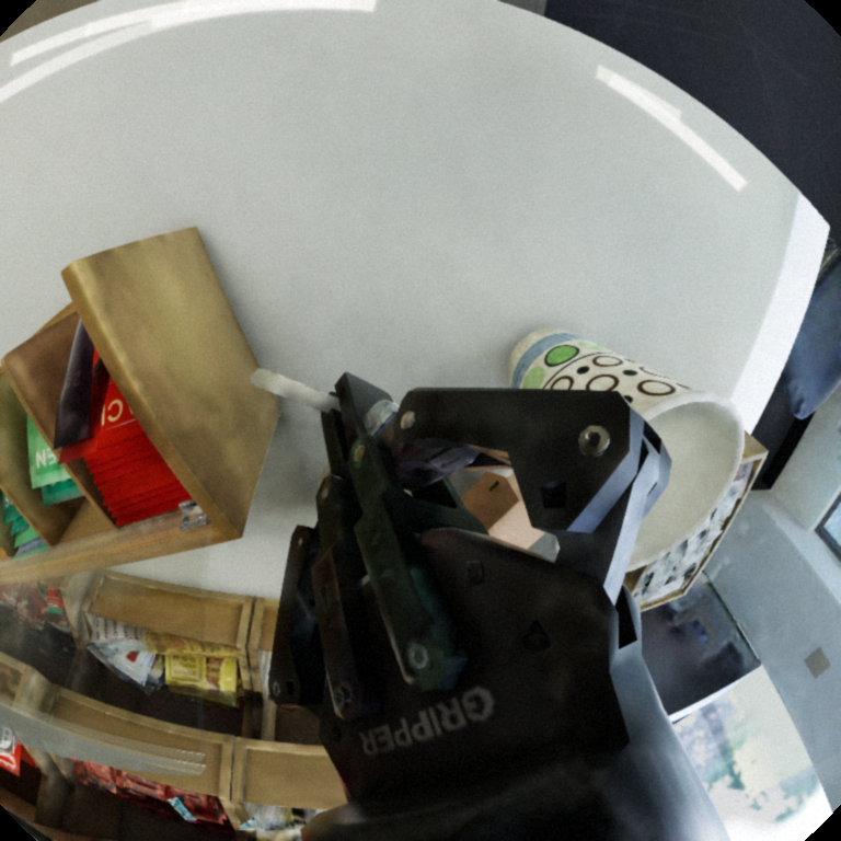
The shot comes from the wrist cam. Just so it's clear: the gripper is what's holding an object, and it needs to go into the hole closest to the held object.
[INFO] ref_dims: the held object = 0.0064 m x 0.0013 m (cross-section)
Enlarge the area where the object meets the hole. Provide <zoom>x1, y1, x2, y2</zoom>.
<zoom>470, 420, 580, 530</zoom>
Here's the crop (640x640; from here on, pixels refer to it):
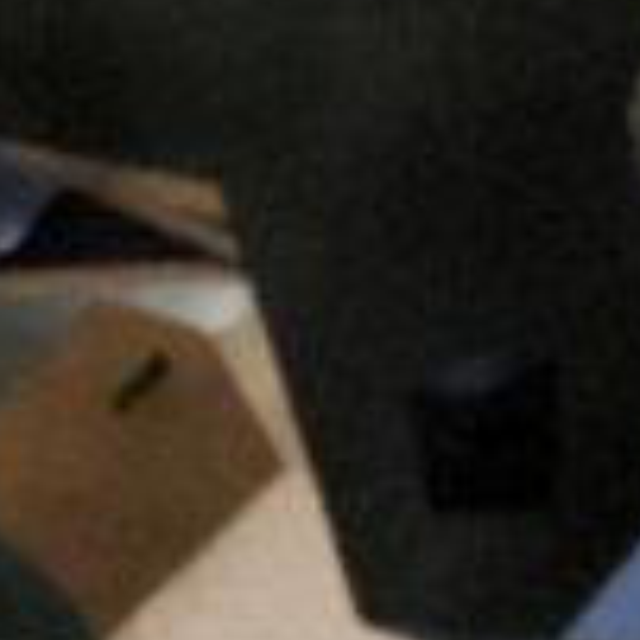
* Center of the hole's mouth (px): [140, 383]
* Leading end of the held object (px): [241, 307]
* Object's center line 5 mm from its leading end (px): [211, 296]
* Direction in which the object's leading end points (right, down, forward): [0.71, 0.30, 0.64]
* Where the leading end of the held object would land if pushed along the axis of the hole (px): [249, 310]
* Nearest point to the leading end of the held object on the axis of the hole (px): [132, 380]
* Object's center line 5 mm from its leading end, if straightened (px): [207, 294]

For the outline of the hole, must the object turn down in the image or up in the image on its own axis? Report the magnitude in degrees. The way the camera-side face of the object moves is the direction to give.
Can't tell exactly from this view: somewhere between 11° up and 19° down. A closer look or another angle would help.

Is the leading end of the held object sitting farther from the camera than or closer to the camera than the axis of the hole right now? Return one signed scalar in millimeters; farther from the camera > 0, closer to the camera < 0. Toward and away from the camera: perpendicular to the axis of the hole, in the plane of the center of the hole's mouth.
-9.7

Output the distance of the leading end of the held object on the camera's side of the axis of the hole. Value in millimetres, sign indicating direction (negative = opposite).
9.7

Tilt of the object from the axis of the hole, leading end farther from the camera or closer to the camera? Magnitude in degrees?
Can't tell exactly from this view: somewhere between 10° closer and 23° farther. I'd look again from closer, or from another side.
